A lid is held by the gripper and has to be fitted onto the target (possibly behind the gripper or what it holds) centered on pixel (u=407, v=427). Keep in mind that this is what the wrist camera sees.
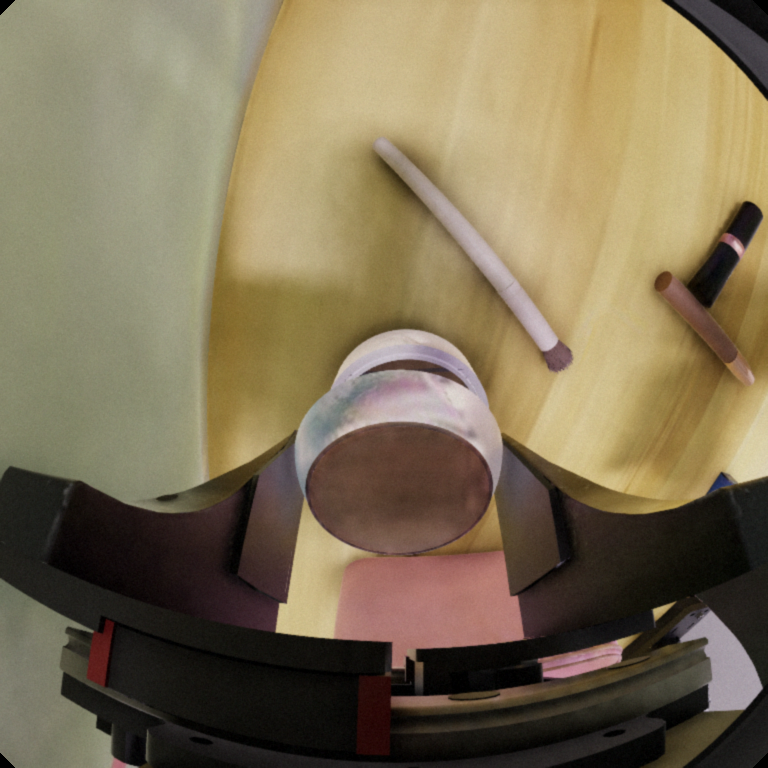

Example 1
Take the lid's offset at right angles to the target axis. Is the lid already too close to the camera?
Yes
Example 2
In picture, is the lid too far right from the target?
No
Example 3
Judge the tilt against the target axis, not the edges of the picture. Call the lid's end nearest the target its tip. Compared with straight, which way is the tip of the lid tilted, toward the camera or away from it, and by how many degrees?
Toward the camera, 3°
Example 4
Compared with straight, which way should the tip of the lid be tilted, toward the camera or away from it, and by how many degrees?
Away from the camera, 3°
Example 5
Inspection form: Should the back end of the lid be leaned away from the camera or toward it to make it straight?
The back end should be leaned 3° toward the camera.
